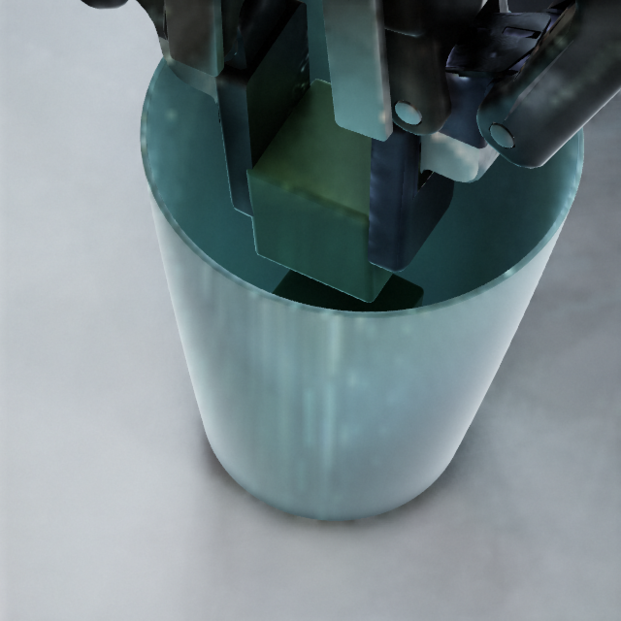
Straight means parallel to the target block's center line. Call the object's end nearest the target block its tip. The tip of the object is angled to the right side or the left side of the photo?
It is angled to the right side.
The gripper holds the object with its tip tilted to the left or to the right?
The tip is tilted to the right.
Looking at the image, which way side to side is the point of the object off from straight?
Right
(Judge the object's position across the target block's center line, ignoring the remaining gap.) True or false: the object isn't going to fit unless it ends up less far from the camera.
True
